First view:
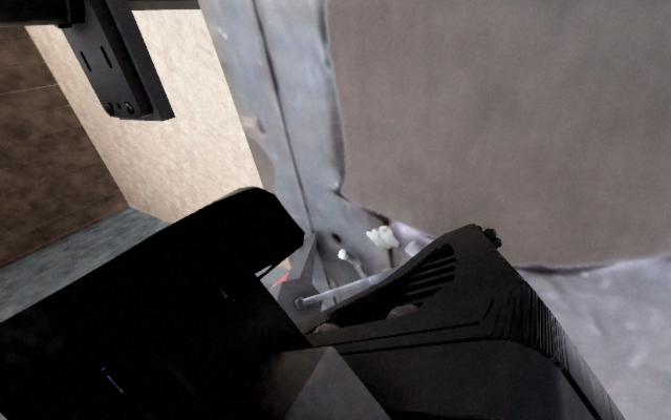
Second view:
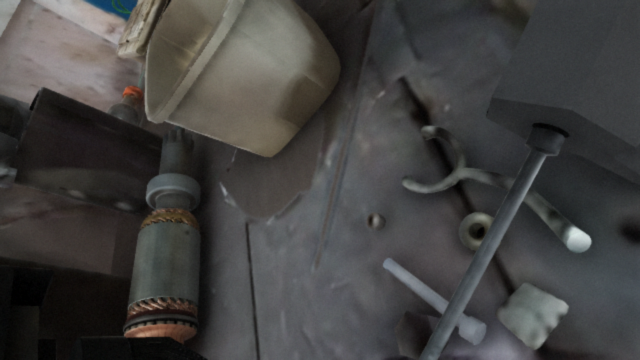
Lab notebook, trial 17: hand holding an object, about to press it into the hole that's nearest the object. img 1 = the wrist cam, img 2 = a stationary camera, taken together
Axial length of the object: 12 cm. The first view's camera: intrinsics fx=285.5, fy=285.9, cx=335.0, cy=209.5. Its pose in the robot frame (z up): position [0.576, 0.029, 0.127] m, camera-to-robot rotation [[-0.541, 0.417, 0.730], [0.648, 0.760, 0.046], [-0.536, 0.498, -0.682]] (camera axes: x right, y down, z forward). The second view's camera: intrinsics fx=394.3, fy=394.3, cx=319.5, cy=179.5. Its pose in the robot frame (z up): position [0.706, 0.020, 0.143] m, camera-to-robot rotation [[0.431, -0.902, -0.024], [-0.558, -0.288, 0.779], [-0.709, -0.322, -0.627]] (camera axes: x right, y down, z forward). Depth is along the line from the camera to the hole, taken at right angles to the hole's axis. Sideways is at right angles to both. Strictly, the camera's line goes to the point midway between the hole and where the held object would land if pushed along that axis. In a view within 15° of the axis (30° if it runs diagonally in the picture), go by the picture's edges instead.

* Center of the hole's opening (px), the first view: (300, 303)
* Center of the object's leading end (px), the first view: (299, 304)
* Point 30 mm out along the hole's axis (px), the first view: (325, 293)
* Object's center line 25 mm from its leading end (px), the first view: (323, 295)
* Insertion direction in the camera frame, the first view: [-0.54, 0.42, 0.73]
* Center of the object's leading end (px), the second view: (548, 132)
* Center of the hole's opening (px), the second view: (550, 130)
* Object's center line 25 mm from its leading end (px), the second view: (500, 225)
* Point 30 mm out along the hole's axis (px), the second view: (495, 242)
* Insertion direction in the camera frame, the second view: [0.43, -0.90, -0.02]
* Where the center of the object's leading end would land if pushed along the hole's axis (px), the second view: (550, 129)
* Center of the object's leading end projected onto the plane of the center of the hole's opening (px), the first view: (299, 304)
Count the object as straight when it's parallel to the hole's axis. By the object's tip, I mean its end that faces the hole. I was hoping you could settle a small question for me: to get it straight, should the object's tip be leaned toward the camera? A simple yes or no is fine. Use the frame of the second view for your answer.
No
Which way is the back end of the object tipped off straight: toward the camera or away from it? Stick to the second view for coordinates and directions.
The back end is tipped away from the camera.
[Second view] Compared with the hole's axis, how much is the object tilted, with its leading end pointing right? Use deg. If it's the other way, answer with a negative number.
1
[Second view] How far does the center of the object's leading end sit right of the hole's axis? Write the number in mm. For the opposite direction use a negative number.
-0.1
